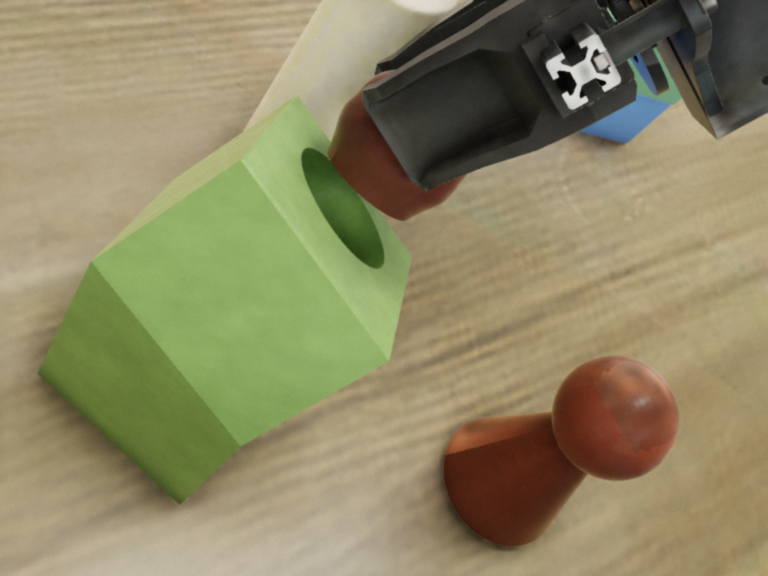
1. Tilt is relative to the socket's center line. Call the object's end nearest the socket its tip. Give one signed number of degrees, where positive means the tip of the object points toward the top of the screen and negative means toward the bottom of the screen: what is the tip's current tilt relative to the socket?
-15
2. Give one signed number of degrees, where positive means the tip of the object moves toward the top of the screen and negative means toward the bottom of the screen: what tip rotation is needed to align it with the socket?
15
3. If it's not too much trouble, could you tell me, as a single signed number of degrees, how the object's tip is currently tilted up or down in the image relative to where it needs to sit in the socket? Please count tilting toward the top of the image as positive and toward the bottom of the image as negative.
-15°
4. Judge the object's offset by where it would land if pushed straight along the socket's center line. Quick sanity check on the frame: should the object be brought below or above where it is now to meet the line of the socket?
Below
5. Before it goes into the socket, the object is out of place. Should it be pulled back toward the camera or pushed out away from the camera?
Pulled back
